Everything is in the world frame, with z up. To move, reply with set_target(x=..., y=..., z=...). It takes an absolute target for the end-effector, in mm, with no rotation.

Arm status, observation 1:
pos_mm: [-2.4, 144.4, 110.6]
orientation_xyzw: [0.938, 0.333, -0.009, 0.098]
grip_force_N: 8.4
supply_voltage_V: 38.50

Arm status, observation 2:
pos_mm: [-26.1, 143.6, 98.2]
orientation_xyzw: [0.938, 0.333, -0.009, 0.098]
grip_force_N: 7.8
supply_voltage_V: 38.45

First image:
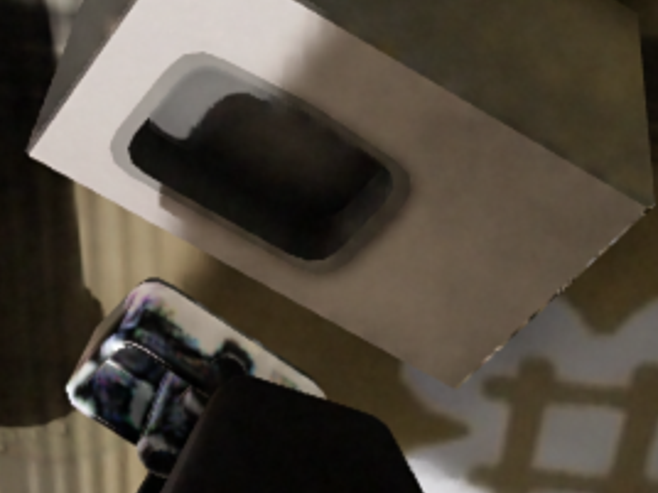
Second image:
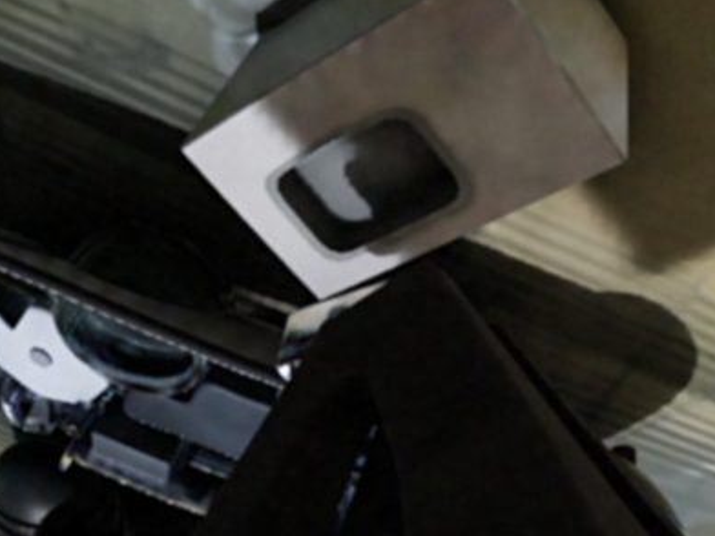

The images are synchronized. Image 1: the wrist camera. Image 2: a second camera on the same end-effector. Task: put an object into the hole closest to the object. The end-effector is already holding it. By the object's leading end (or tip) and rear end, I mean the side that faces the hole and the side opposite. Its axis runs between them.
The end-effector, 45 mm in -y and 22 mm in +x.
set_target(x=-4.1, y=98.6, z=98.2)
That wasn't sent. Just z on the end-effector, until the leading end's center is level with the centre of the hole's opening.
set_target(x=-26.1, y=143.6, z=79.7)
